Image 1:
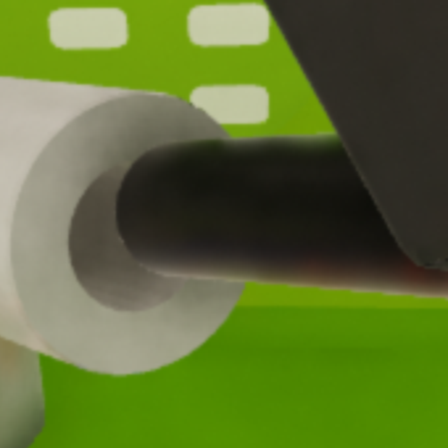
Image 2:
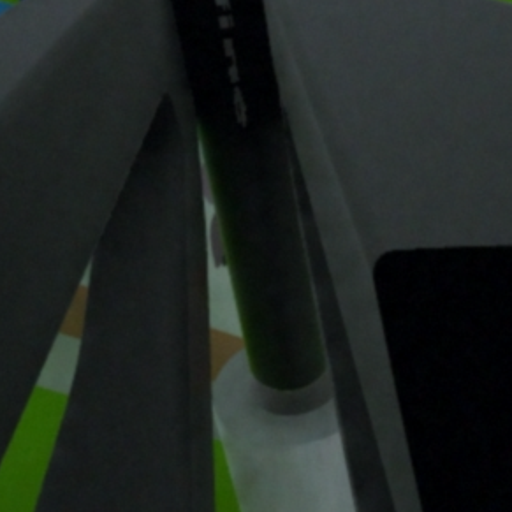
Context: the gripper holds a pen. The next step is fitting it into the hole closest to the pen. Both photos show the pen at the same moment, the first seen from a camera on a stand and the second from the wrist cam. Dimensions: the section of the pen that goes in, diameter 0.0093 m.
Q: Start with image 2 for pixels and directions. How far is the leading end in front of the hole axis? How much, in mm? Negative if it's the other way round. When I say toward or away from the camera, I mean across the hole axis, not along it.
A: 2.5
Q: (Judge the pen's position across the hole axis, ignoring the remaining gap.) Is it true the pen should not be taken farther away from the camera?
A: No
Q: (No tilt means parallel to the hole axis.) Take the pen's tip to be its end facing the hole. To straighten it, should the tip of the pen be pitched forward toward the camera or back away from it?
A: The tip should be pitched forward toward the camera.
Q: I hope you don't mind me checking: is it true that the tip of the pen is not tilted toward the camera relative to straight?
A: Yes
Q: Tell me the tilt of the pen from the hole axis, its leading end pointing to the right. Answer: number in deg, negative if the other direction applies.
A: -1
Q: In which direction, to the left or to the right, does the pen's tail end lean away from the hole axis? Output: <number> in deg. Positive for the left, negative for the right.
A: -1
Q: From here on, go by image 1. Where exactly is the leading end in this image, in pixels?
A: (170, 208)
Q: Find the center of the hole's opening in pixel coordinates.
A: (137, 236)
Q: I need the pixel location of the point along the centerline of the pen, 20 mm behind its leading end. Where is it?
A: (326, 211)
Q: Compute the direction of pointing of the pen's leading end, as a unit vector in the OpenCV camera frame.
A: [-0.29, -0.15, 0.94]
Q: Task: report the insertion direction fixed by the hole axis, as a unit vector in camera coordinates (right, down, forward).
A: [-0.32, -0.25, 0.91]
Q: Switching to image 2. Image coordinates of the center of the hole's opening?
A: (294, 382)
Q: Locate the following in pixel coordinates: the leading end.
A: (290, 364)
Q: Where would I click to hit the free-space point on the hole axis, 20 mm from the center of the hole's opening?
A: (266, 244)
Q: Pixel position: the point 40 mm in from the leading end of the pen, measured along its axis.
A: (232, 50)
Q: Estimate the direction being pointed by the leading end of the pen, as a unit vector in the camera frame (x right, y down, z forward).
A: [0.16, 0.81, 0.56]
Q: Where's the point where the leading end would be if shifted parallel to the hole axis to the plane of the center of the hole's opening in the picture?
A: (297, 396)
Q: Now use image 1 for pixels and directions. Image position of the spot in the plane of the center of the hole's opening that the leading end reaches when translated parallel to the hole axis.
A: (136, 201)
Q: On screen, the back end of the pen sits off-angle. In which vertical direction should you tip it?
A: Down
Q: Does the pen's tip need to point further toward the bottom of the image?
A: No
